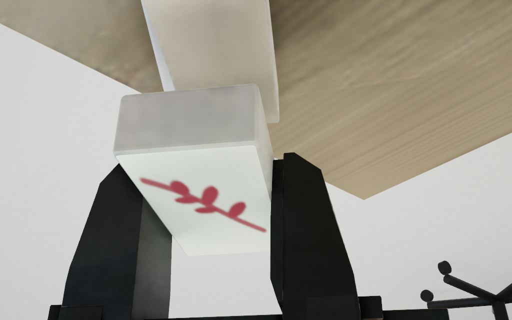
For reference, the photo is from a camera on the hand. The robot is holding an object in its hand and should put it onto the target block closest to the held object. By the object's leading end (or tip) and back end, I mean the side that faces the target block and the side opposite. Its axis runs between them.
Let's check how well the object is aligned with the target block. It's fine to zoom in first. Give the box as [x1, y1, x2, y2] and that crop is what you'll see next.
[70, 0, 370, 300]
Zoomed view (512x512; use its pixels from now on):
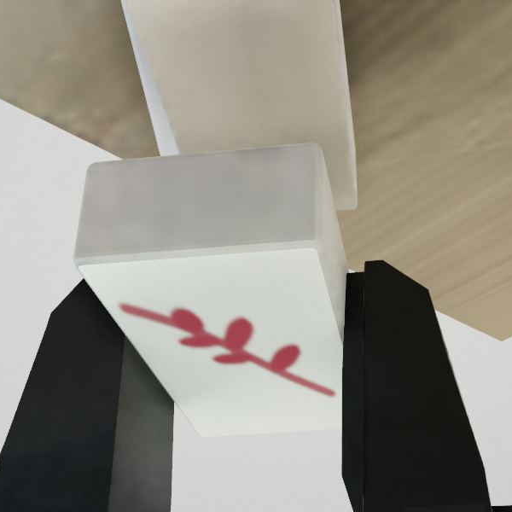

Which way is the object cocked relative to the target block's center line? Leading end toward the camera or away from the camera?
Toward

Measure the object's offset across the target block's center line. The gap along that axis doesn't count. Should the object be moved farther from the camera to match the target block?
No

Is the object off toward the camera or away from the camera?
away from the camera

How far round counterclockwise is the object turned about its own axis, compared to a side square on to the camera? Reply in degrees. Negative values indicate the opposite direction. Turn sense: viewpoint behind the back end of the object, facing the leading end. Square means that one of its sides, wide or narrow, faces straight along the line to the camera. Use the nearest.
13

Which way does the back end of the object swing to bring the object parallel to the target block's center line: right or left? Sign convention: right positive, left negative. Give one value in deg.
0

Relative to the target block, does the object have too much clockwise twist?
No.

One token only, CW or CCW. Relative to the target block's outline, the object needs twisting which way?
CW
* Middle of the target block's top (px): (252, 105)
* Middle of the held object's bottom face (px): (250, 271)
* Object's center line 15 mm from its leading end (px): (246, 361)
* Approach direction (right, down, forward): [-0.01, -0.84, 0.54]
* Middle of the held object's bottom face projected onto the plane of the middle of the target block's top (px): (255, 140)
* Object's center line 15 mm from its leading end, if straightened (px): (246, 359)
